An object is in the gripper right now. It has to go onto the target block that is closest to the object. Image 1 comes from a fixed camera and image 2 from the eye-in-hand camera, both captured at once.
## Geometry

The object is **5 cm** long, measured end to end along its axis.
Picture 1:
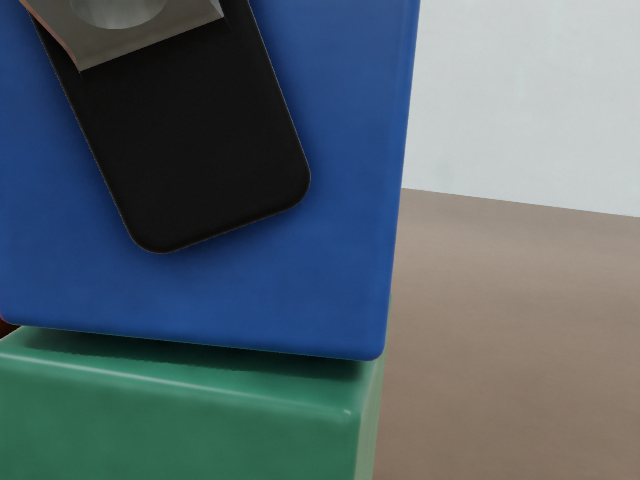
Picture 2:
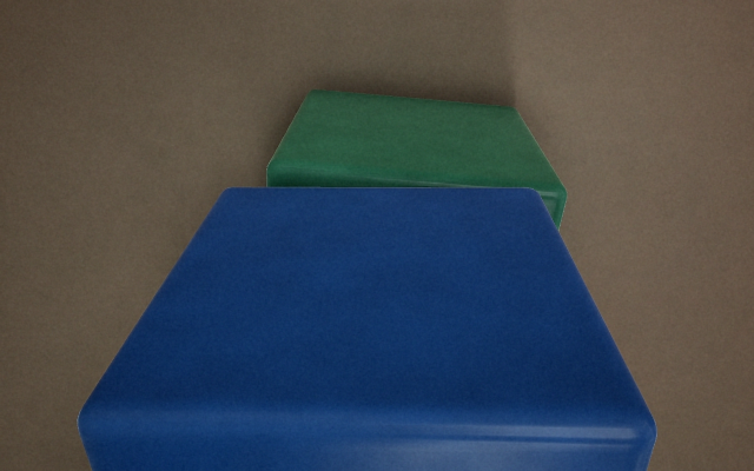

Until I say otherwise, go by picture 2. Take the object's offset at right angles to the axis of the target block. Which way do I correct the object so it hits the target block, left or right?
right

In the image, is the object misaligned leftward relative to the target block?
Yes

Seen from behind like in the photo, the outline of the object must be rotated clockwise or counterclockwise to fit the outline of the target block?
clockwise

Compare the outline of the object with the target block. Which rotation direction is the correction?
Clockwise

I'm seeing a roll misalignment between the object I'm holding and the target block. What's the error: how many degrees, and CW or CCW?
5° CCW
